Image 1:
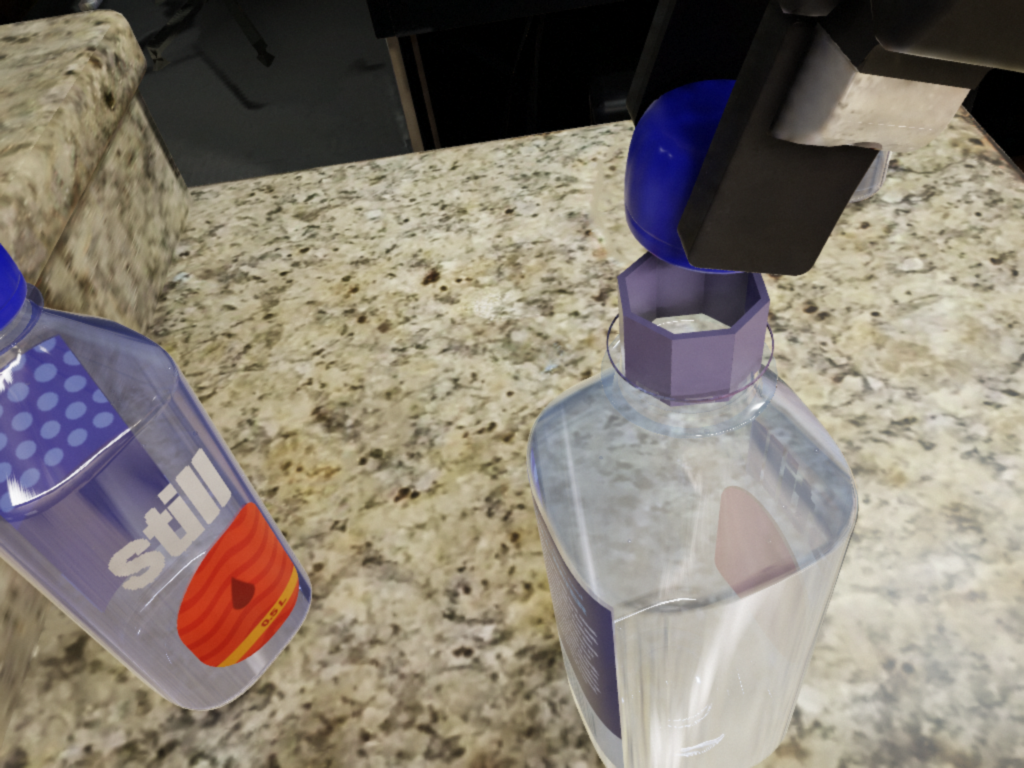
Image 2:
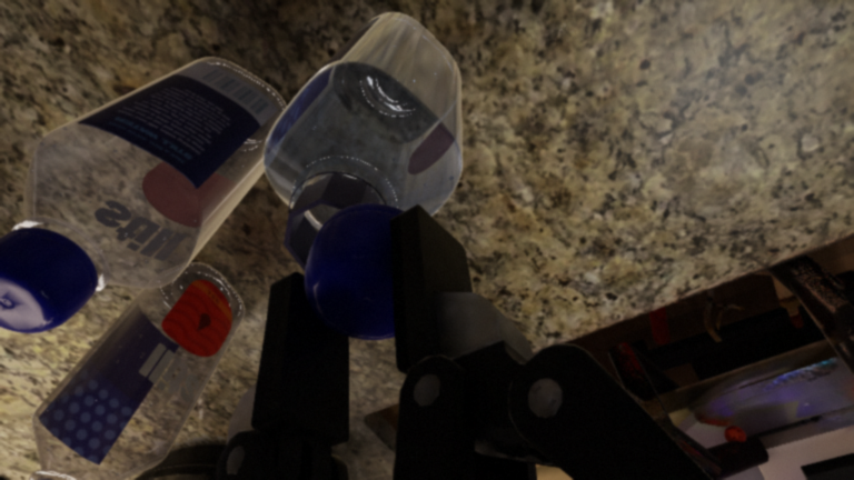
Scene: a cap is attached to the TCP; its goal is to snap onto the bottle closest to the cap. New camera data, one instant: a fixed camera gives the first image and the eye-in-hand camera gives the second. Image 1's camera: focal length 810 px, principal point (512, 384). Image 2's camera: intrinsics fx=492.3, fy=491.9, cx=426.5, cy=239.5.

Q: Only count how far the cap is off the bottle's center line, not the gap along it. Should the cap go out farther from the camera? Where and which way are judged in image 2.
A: Yes
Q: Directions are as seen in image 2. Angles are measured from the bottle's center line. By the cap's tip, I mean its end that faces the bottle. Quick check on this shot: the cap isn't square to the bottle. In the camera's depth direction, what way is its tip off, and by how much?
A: Toward the camera, 5°
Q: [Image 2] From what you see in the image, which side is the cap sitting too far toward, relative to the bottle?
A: The right
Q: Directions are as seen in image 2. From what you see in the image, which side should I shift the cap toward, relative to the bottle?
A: The left
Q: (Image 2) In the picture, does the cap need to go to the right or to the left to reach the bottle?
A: It needs to go to the left.
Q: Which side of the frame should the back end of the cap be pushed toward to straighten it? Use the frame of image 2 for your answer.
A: Left
